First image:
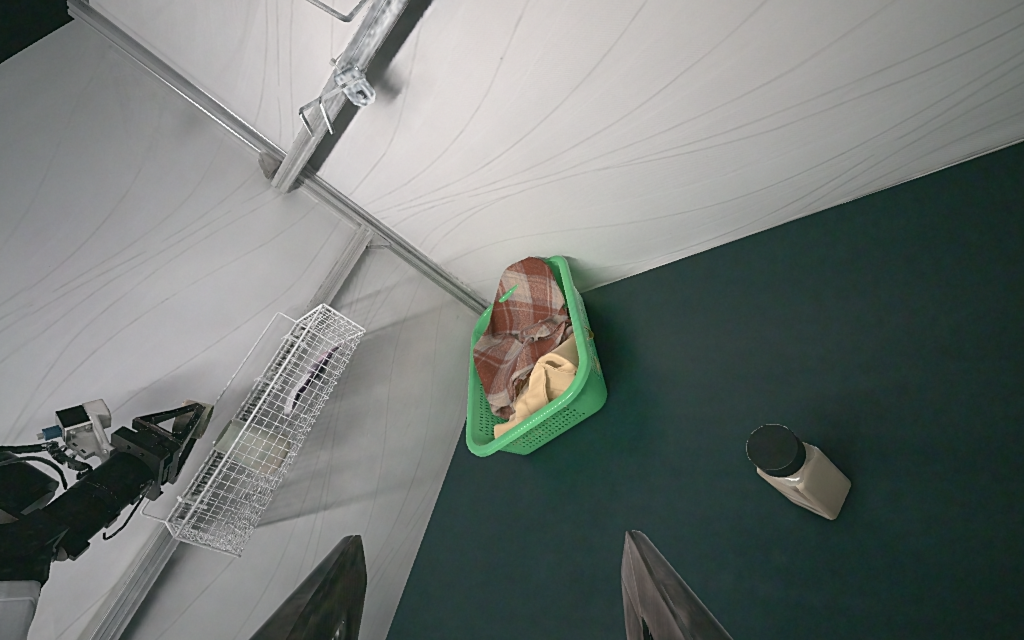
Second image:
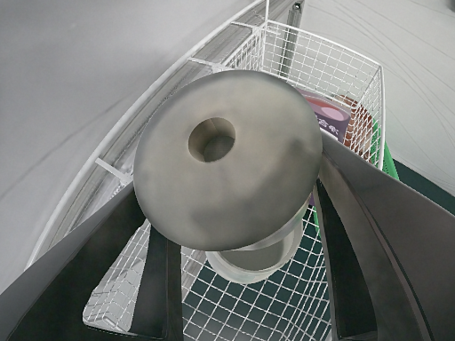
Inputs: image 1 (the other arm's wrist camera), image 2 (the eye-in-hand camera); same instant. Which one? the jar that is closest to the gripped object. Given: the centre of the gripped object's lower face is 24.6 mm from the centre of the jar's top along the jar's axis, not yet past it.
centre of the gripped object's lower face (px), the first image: (207, 421)
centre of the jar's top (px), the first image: (222, 432)
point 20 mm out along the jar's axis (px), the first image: (208, 426)
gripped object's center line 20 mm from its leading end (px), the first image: (191, 418)
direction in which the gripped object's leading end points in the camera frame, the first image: [0.87, 0.30, 0.38]
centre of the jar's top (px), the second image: (257, 224)
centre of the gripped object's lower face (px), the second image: (245, 184)
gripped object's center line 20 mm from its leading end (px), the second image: (230, 164)
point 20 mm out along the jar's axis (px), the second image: (262, 213)
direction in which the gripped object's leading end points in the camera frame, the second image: [0.30, 0.35, 0.89]
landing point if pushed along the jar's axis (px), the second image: (242, 203)
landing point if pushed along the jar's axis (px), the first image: (224, 428)

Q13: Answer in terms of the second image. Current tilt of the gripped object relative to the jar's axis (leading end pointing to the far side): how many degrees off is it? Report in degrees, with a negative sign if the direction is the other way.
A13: 10

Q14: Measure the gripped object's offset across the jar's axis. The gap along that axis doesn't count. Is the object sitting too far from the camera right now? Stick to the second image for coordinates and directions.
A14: Yes

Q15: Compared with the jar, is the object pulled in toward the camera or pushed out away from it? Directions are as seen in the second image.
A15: Pushed out

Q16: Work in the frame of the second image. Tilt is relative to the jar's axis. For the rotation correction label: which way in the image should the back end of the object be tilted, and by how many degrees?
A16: Right, 14°

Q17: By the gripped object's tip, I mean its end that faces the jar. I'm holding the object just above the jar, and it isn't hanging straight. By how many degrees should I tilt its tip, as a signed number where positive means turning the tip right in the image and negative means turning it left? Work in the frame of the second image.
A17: -14°

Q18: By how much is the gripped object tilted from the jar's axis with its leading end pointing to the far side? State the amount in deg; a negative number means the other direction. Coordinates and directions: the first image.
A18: -11

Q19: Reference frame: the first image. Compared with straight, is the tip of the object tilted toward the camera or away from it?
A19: The tip is tilted 11° toward the camera.
